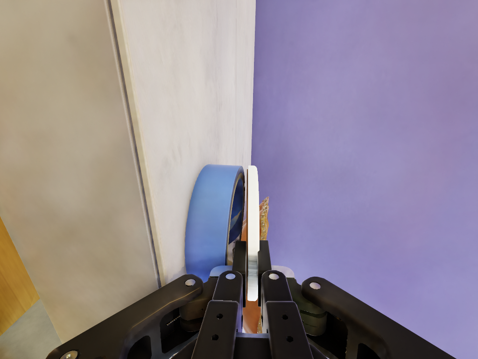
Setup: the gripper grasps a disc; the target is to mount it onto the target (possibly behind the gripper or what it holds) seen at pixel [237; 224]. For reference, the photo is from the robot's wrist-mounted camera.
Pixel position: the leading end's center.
[246, 229]
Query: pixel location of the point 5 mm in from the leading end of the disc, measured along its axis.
[252, 229]
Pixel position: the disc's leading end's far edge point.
[246, 229]
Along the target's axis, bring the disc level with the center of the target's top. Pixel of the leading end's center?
[238, 228]
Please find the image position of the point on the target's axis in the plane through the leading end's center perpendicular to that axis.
[246, 225]
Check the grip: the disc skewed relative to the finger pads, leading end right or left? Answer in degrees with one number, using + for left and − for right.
88.9
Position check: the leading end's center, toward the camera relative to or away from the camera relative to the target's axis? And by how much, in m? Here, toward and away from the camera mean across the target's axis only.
Unclear from this view: somewhere between 0.0010 m toward and 0.0260 m away. A closer look or another angle would help.
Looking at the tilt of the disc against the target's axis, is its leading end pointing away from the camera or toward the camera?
toward
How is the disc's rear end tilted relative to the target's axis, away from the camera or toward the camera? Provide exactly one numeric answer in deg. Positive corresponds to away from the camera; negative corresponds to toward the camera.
4.8
